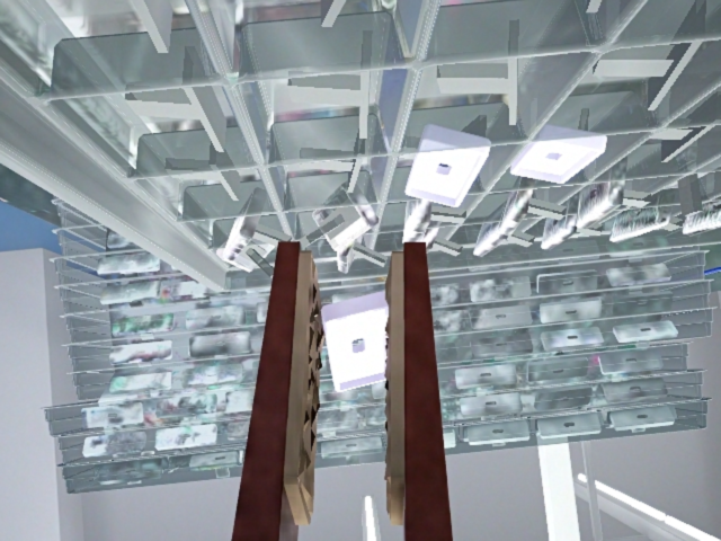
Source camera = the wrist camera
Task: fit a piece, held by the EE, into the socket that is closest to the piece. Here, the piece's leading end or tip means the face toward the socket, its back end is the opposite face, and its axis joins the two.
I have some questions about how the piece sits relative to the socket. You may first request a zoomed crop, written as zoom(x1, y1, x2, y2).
zoom(160, 60, 550, 450)
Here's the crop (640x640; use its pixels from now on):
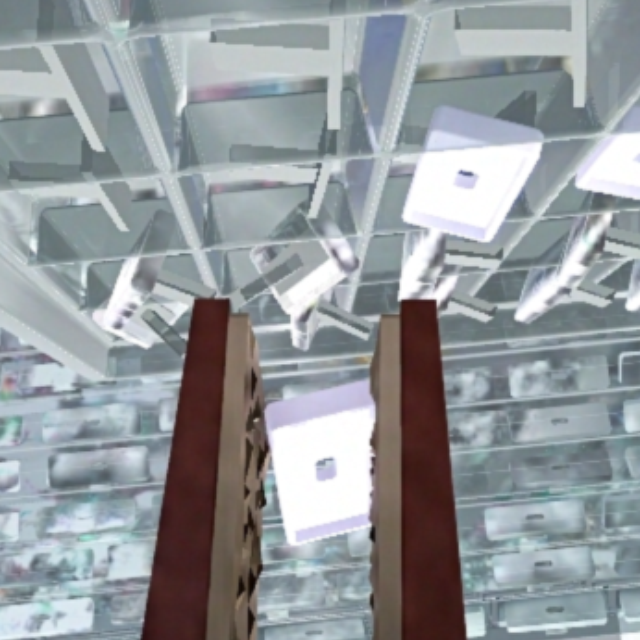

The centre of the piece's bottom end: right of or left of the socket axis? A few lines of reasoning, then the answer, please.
Leading end at [322, 457], socket at [279, 209]
Gap along the axis ≈ 29.8 mm
Pushed straight in, it lands at [298, 211]
Its miss has a component of 18.9 px right
Scale that way ≈ 8.35 px/mm
Offset = 18.9 / 8.35 = 2.3 mm
Final answer: right

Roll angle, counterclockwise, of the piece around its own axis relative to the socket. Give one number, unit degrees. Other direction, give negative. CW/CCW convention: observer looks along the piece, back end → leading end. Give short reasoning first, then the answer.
Across its leading end, its midline runs from [273, 469] to [371, 445]
Matched to the socket, that would run from [273, 470] to [371, 444]
So it's rolled about 1° clockwise
Final answer: -1

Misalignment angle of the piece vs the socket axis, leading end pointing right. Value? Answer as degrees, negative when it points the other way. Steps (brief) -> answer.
Leading end at [322, 457]
10 mm back along its center line: [344, 534]
If it were straight, that would be at [331, 542]
The difference has a component of 13.4 px right
At about 8.61 px/mm, that's 13.4 / 8.61 = 1.6 mm
Its back end leans asin(1.6 / 10) = 9° that way, so its leading end points left
Final answer: -9

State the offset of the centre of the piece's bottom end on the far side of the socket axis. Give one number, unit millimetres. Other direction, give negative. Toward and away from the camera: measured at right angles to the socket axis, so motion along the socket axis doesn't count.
2.3

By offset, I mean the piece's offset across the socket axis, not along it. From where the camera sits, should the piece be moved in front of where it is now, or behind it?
in front

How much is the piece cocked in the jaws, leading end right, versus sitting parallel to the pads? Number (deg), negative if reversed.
-16

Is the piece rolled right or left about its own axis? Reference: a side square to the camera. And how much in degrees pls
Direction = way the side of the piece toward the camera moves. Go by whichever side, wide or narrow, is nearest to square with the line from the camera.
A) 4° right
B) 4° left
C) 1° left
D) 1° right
A

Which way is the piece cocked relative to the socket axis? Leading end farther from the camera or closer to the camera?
farther

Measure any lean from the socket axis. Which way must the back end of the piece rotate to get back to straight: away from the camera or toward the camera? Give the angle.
Away from the camera, 22°

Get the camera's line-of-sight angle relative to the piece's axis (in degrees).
66

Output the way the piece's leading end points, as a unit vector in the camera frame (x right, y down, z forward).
[-0.25, -0.85, 0.47]
